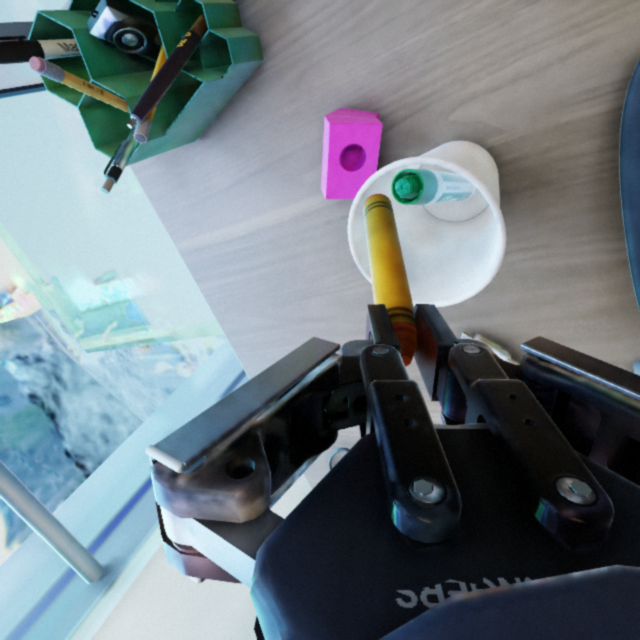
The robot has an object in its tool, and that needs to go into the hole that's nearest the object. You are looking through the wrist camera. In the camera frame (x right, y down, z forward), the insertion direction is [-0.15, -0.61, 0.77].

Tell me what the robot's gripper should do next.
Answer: Swing the object's tail end 9.2° to the right and 6.1° toward the top of the picture, pivoting on its leading end. Move the object 3 mm to the right. Then slide it straight in.
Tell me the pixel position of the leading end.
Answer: (377, 206)
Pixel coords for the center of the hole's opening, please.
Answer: (352, 158)
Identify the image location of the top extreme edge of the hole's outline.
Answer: (353, 143)
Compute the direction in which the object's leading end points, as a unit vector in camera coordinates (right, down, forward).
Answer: [0.01, -0.70, 0.71]
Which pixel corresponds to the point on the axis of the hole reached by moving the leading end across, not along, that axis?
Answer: (382, 204)
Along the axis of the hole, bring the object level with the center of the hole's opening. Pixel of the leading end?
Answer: (348, 159)
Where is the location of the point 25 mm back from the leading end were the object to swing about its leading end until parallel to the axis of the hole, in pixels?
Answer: (389, 225)
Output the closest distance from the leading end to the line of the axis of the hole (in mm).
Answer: 3
